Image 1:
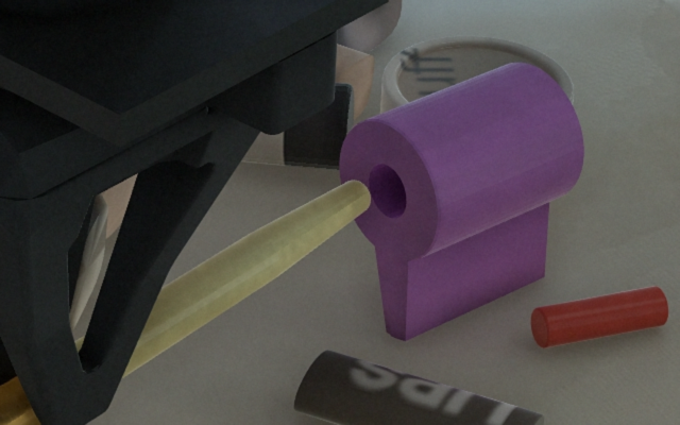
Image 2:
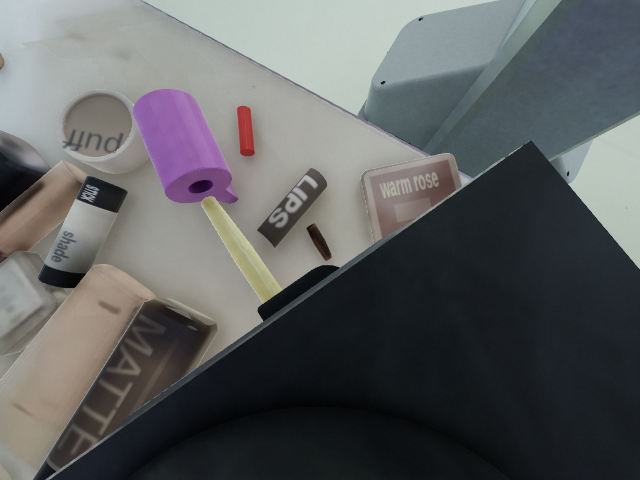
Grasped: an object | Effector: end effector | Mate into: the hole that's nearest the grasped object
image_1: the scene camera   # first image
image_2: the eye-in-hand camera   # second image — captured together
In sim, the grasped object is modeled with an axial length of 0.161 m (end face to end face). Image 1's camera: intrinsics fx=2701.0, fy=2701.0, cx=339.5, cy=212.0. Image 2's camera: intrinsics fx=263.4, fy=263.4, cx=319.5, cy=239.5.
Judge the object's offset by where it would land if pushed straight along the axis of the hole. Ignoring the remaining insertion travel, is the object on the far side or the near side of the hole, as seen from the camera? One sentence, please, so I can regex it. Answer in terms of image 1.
It is on the near side.
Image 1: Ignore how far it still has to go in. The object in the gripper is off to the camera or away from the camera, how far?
To the camera, 2.7 mm.
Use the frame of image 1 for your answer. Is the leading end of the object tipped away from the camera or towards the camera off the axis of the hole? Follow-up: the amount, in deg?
6° away
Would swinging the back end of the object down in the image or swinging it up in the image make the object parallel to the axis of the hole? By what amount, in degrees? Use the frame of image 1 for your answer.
8° up
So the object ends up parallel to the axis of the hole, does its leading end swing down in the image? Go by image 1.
yes
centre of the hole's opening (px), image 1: [387, 191]
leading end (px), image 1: [360, 193]
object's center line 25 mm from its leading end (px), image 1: [285, 243]
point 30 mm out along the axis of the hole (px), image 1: [281, 235]
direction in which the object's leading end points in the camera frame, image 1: [0.62, -0.41, 0.66]
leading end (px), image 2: [206, 199]
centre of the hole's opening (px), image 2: [201, 186]
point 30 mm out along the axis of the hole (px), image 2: [224, 240]
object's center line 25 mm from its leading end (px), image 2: [236, 241]
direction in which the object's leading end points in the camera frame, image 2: [-0.59, -0.80, 0.09]
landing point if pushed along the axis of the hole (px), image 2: [199, 183]
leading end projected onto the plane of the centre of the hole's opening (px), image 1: [391, 180]
